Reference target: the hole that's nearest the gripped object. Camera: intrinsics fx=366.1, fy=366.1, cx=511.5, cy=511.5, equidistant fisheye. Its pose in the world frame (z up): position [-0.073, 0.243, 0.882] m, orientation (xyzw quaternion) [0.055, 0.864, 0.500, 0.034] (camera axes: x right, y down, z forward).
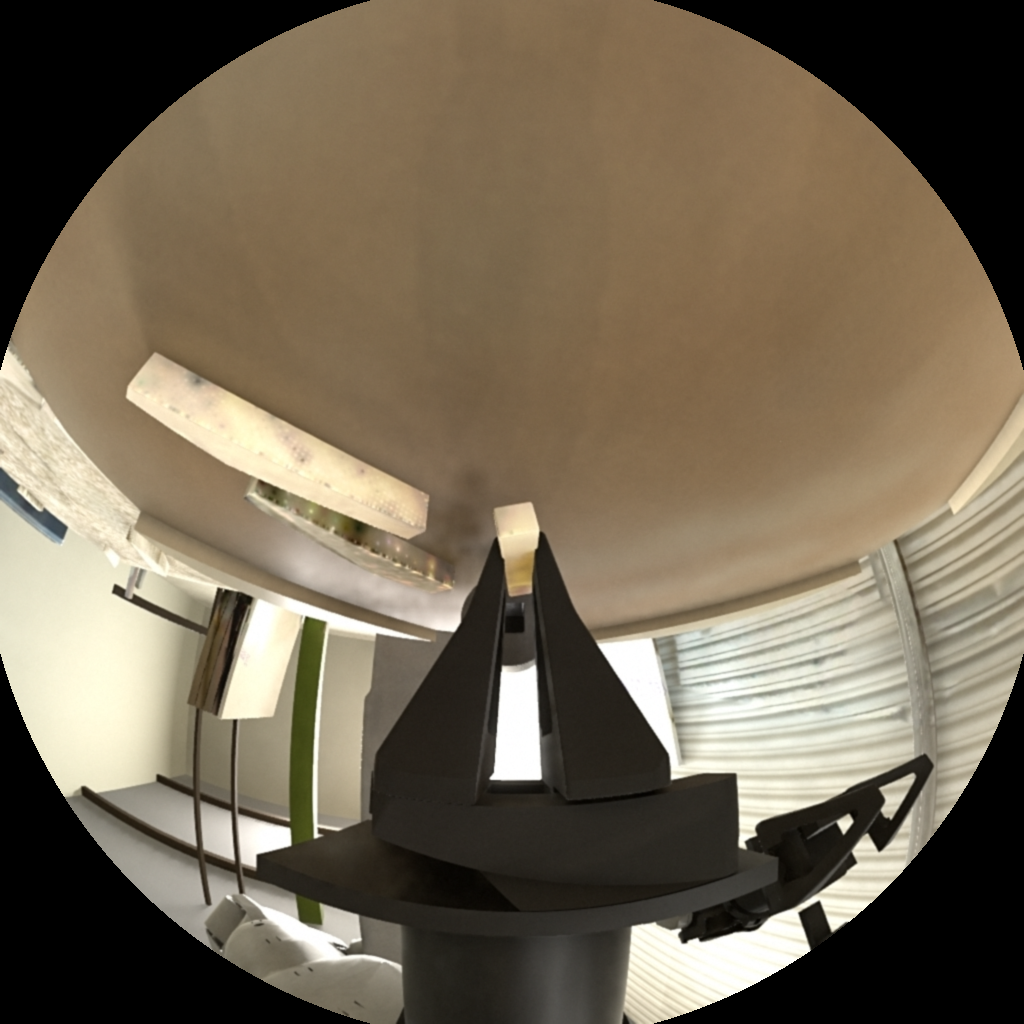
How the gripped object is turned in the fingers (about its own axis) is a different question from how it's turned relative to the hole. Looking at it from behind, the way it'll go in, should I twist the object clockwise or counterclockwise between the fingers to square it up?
clockwise
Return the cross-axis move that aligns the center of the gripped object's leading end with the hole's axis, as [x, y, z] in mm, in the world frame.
[4.2, -0.5, 8.0]
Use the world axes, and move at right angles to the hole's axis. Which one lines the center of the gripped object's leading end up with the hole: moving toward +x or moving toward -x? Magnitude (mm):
4.2 mm +x
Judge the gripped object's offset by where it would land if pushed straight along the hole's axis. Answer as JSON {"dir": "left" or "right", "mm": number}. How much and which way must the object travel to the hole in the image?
{"dir": "left", "mm": 4.3}
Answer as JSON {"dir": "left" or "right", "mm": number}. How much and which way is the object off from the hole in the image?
{"dir": "right", "mm": 4.3}
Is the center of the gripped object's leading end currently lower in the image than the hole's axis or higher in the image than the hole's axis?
Higher
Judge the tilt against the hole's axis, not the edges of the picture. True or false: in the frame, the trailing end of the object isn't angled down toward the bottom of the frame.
True
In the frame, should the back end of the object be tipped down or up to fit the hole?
down
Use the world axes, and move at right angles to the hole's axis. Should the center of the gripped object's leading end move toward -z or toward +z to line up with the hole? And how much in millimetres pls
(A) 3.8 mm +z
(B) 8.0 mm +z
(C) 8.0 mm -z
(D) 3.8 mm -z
B
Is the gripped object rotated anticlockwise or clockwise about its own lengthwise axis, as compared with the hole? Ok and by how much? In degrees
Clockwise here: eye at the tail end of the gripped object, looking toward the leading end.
11.6 degrees anticlockwise
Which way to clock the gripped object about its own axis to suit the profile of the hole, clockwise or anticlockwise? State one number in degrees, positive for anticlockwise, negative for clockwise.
-11.6
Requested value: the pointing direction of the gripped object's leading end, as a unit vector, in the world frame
[0.10, 0.99, 0.06]
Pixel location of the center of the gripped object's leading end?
(518, 584)
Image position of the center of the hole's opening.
(508, 617)
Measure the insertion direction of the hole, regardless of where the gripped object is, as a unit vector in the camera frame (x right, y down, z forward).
[0.02, 0.50, 0.87]
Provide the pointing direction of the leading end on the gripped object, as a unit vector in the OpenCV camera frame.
[0.03, 0.55, 0.84]
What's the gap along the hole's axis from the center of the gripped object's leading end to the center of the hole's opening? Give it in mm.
Can't tell exactly from nearly end-on: about 17 to 33 mm. A look from the side would help.
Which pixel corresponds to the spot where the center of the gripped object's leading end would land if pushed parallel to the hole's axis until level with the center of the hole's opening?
(518, 599)
